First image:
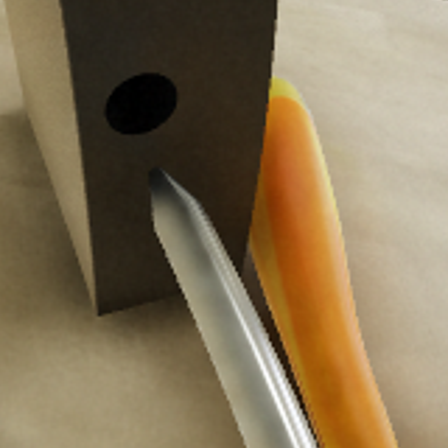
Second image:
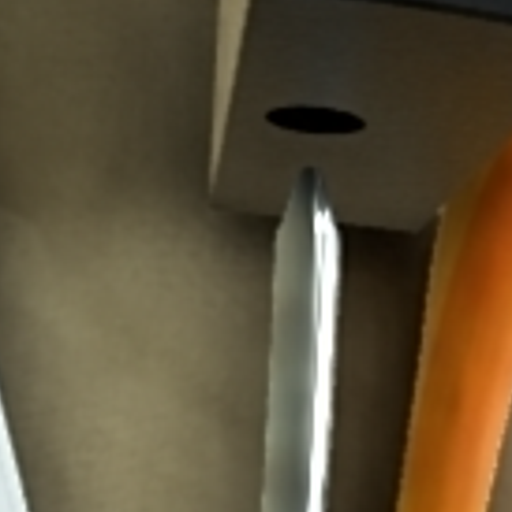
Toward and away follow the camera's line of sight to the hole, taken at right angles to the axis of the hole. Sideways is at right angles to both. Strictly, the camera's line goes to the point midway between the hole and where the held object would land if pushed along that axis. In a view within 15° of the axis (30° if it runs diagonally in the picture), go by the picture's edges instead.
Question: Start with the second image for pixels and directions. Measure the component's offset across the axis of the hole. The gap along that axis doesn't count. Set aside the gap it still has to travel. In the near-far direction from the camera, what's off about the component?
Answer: It's too far from the camera.
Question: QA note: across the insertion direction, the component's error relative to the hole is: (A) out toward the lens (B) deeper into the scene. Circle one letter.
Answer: B
